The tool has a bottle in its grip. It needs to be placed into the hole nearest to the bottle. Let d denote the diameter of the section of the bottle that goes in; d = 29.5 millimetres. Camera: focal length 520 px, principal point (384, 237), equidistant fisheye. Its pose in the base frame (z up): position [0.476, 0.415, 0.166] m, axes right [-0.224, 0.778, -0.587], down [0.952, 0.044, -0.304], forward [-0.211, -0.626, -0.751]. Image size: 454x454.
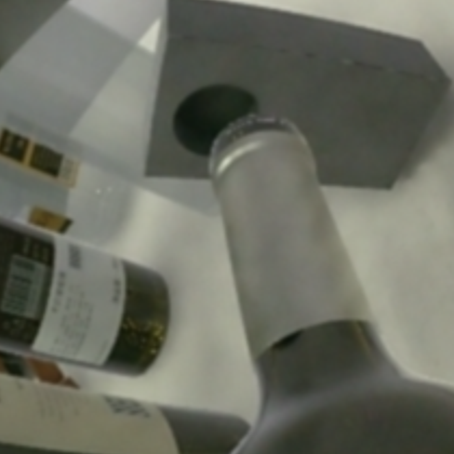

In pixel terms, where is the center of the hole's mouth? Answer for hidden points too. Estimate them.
(217, 122)

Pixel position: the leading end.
(256, 149)

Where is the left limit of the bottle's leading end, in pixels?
(211, 160)

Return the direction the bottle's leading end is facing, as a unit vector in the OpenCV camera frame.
[-0.34, -0.76, 0.55]

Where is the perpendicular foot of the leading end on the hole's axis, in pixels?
(226, 172)

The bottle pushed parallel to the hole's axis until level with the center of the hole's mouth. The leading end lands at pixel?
(244, 99)

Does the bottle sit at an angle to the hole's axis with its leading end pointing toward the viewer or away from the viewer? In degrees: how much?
Toward, 1°

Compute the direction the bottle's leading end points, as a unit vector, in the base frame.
[-0.76, -0.65, 0.02]

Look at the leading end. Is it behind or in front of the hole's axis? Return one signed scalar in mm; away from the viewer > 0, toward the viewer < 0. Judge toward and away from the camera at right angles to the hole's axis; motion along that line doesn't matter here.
-6.6

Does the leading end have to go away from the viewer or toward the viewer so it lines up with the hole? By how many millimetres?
Away, 6.6 mm

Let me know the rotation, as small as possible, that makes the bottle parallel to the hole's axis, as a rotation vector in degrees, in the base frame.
[1, -1, 0]

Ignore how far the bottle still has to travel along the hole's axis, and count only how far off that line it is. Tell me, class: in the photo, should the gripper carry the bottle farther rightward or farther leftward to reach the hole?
It should carry it farther leftward.

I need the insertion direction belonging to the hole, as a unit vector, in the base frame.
[-0.76, -0.64, 0.00]
